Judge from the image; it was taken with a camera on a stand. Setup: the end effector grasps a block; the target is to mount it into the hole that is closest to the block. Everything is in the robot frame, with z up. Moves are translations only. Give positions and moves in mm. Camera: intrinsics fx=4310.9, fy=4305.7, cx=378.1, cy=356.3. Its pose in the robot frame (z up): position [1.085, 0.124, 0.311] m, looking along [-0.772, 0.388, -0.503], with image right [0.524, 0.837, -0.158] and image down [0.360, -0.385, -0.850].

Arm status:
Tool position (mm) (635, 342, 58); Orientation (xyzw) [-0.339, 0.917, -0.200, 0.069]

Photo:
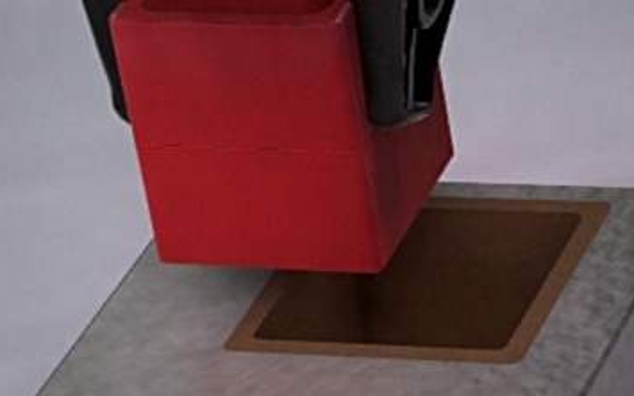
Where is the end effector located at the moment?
(635, 342, 58)
